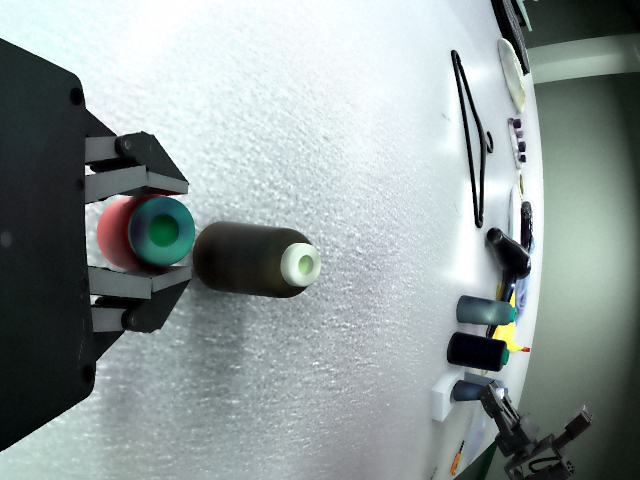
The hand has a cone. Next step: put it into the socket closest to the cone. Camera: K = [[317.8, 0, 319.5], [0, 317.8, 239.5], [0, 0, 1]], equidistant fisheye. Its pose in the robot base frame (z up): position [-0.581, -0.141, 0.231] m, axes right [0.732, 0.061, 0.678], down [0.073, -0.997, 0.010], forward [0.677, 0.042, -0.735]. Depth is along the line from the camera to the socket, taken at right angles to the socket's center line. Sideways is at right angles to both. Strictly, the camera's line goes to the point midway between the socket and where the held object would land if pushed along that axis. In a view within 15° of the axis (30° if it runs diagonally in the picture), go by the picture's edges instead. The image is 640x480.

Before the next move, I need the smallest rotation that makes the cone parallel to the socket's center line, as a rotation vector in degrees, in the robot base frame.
[9, 0, 0]
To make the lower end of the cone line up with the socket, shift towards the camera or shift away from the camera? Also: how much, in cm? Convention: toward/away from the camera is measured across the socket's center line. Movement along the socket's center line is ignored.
Unclear from this view: somewhere between 0.80 cm towards and 1.80 cm away. A closer look or another angle would help.
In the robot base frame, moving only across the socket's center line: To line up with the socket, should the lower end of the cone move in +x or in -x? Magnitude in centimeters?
Unclear from this view: somewhere between 0.20 cm -x and 1.40 cm +x. A closer look or another angle would help.
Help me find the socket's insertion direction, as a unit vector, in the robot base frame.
[0.00, 0.00, -1.00]
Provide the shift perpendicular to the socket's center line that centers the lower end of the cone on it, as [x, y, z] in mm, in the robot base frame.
[4.9, -8.6, 0.0]
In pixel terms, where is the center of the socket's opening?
[454, 392]
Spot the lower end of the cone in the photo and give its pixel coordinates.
[457, 390]
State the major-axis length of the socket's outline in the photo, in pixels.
23 px
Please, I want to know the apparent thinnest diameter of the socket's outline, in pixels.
7 px
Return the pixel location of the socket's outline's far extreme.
[457, 393]
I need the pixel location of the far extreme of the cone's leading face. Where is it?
[461, 391]
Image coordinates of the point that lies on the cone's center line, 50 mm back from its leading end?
[481, 392]
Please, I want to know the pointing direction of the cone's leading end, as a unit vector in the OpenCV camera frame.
[-0.67, 0.15, 0.72]
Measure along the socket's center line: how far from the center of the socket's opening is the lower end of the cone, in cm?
0.71 cm
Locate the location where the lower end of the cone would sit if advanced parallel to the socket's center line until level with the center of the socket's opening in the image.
[454, 389]
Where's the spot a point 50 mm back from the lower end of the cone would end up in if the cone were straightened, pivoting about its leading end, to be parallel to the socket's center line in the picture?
[481, 396]
